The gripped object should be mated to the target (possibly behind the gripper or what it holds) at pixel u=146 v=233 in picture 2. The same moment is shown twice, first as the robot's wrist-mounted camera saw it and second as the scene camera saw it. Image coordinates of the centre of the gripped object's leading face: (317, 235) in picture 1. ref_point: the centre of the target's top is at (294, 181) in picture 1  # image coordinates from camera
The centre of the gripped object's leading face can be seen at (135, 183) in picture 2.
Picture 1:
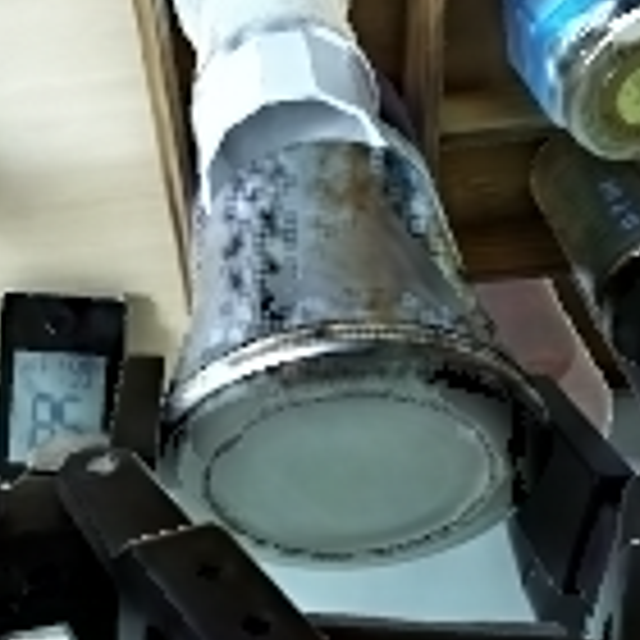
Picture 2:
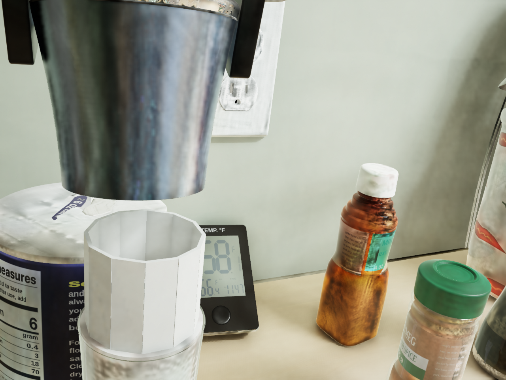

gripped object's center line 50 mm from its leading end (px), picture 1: (339, 426)
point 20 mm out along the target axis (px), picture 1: (301, 229)
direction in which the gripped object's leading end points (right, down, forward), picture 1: [0.04, -0.76, 0.65]
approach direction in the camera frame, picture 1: [0.03, -0.65, 0.76]
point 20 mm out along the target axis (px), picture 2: (148, 179)
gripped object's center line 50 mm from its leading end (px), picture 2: (137, 31)
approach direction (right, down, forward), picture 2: [-0.11, 0.93, 0.36]
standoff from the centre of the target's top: 17.5 mm
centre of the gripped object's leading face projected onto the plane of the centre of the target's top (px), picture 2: (134, 230)
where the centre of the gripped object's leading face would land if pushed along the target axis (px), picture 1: (310, 193)
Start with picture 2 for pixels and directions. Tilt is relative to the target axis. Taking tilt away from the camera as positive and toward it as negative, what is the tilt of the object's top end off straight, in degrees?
+9°
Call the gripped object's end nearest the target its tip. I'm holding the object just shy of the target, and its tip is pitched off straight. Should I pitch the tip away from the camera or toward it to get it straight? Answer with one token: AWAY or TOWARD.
AWAY
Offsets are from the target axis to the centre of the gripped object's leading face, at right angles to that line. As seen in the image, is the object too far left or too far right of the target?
Too far left
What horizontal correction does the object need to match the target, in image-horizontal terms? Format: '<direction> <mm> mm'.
right 4.2 mm
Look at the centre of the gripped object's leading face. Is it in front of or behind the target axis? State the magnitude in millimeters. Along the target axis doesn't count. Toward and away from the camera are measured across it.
behind, 2.4 mm
